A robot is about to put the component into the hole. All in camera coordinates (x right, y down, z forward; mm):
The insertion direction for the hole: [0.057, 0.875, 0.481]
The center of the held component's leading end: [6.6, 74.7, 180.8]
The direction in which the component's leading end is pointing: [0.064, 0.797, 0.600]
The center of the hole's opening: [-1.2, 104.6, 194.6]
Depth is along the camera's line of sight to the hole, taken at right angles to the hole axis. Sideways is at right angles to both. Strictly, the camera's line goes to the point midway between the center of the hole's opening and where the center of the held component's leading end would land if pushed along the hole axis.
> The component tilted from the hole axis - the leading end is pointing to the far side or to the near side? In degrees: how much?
Far side, 8°
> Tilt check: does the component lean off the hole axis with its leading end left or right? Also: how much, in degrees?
Right, 1°
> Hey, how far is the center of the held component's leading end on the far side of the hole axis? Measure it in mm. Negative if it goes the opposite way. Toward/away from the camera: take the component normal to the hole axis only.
1.7
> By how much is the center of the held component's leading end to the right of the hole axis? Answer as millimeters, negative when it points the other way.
9.8
